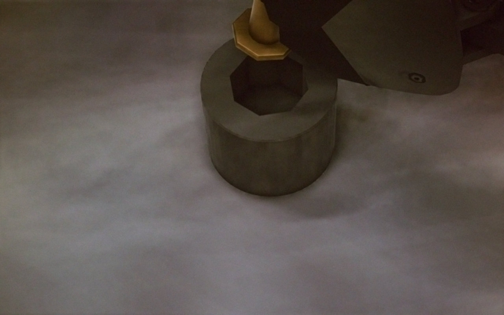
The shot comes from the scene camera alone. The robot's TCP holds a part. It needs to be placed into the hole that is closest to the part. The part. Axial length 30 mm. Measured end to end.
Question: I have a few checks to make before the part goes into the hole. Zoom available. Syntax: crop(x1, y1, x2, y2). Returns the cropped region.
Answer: crop(150, 0, 340, 190)
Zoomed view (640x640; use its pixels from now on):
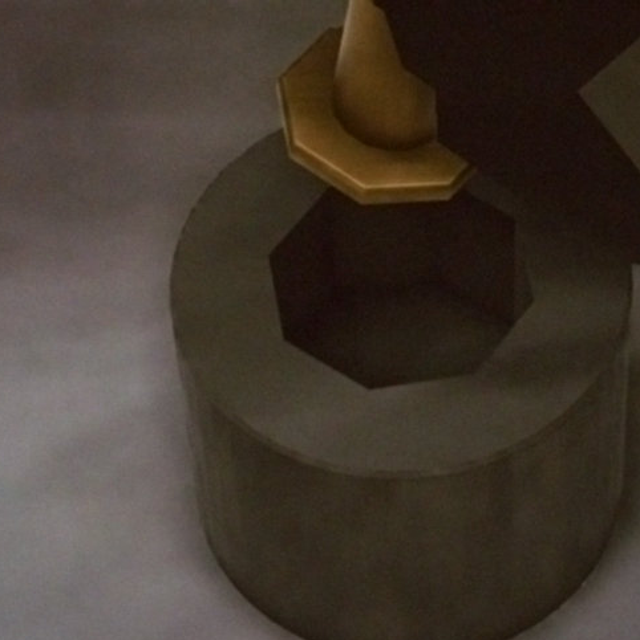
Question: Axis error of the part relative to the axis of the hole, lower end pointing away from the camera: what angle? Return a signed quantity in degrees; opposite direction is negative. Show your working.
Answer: If it were straight, the part would be seen about 38° from end-on
It's seen about 39° from end-on
Its rear end leans 39 - 38 = 1° away from the camera, so its lower end points toward the camera
Final answer: -1
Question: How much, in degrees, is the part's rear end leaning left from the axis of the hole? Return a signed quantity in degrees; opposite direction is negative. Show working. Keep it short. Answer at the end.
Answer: Lower end at (386, 121)
10 mm back along its center line: (403, 46)
If it were straight, that would be at (382, 47)
The difference has a component of 20.3 px right
At about 12.12 px/mm, that's 20.3 / 12.12 = 1.7 mm
Its rear end leans asin(1.7 / 10) = 10° that way, so its lower end points left
Final answer: -10
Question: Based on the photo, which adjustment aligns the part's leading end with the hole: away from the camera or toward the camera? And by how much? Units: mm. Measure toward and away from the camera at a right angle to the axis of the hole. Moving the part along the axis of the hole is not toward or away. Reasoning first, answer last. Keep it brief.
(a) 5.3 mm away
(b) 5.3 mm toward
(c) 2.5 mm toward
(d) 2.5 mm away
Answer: Lower end at (386, 121), hole at (400, 278)
Gap along the axis ≈ 19.6 mm
Pushed straight in, it lands at (392, 255)
Its miss has a component of 23.0 px away from the camera
Scale that way ≈ 9.14 px/mm
Offset = 23.0 / 9.14 = 2.5 mm
Final answer: c
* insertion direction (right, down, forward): [0.04, 0.52, 0.86]
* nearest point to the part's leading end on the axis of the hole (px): (394, 144)
